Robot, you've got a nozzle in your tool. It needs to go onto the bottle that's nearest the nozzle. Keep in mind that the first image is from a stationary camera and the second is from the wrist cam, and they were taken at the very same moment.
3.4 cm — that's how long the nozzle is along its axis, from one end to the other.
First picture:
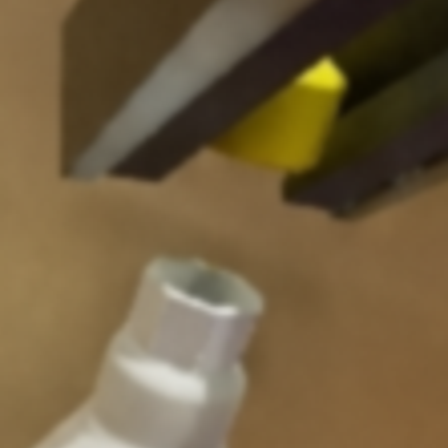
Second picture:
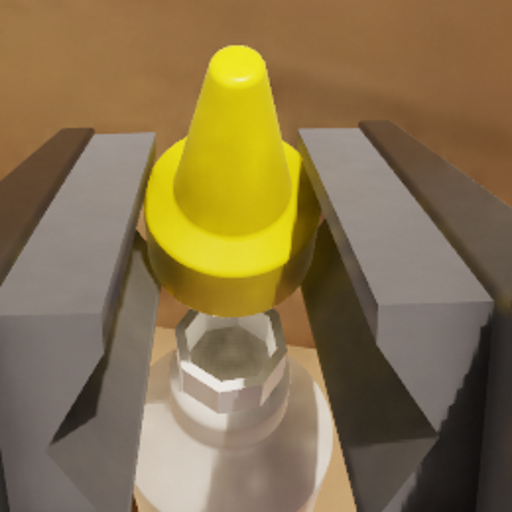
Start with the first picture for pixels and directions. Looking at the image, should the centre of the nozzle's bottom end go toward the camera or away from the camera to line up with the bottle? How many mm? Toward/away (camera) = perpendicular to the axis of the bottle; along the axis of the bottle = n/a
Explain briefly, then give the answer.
The first picture: leading end at [236, 139], bottle at [205, 284]
The second picture: leading end at [230, 246], bottle at [230, 339]
Let g be the gap along the axis, d the offset away from the first picture's camera, and s the offset to the right in the first picture
s ≈ -2.3 mm
In the first picture it looks 17.7 mm out along the axis: 0.93 g + 0.36 d = 17.7
In the second picture it looks 11.3 mm out along the axis: 0.42 g + 0.81 d - 0.41 s = 11.3
Solving: g = 17.6 mm, d = 3.7 mm
Final answer: toward, 3.7 mm

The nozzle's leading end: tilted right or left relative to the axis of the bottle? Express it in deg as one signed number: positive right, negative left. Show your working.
Leading end at [236, 139]
10 mm back along its center line: [264, 62]
If it were straight, that would be at [264, 62]
The difference has a component of 0.6 px right
At about 8.56 px/mm, that's 0.6 / 8.56 = 0.1 mm
Its upper end leans asin(0.1 / 10) = 1° that way, so its leading end points left
Final answer: -1

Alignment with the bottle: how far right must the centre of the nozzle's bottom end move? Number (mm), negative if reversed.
+2.3
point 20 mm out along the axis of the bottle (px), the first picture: [259, 133]
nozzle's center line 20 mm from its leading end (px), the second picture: [234, 150]
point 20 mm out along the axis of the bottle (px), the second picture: [232, 267]
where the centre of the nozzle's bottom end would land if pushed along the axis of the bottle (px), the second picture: [228, 310]
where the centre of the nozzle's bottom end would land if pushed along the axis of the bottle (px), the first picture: [191, 268]

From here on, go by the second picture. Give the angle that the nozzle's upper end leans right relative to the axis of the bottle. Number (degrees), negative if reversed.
0
